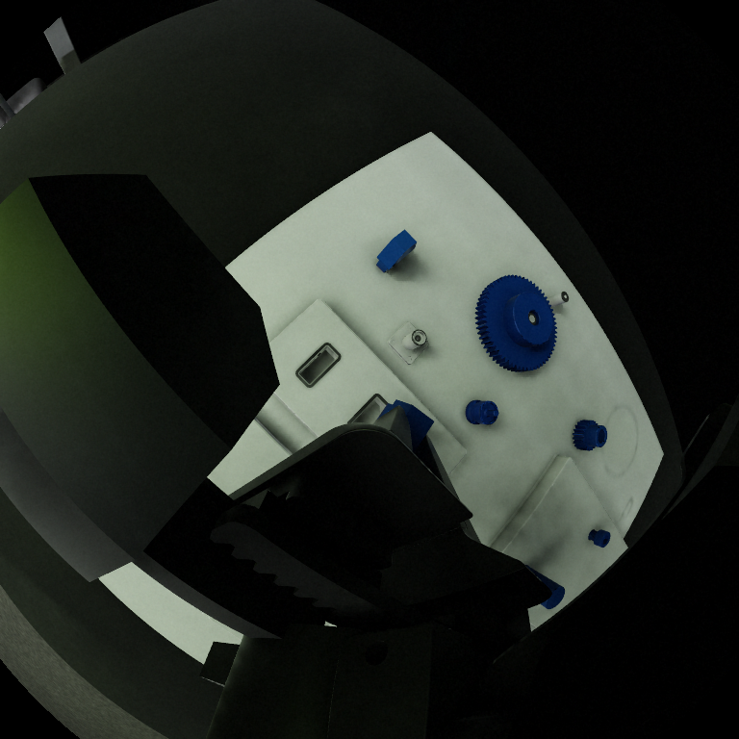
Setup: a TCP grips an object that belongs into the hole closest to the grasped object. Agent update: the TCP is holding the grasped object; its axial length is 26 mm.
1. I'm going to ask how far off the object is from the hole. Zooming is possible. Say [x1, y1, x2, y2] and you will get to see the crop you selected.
[320, 370, 420, 470]
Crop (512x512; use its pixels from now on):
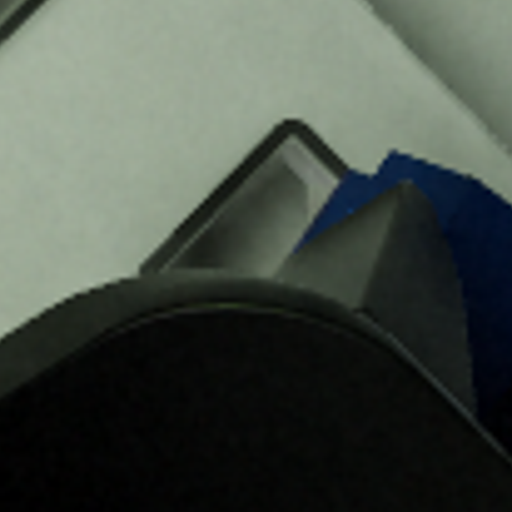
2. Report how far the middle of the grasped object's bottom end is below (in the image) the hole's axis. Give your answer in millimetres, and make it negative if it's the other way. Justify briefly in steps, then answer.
Leading end at (330, 269), hole at (263, 245)
Gap along the axis ≈ 15.3 mm
Pushed straight in, it lands at (287, 258)
Its miss has a component of 13.5 px toward the bottom of the picture
Scale that way ≈ 10.28 px/mm
Offset = 13.5 / 10.28 = 1.3 mm
Answer: 1.3
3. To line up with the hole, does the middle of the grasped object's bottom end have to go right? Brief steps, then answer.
Leading end at (330, 269), hole at (263, 245)
Gap along the axis ≈ 15.3 mm
Pushed straight in, it lands at (287, 258)
Its miss has a component of 24.9 px right
Scale that way ≈ 10.05 px/mm
Offset = 24.9 / 10.05 = 2.5 mm
Answer: no
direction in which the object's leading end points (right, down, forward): [-0.32, -0.05, 0.95]
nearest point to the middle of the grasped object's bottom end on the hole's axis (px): (302, 254)
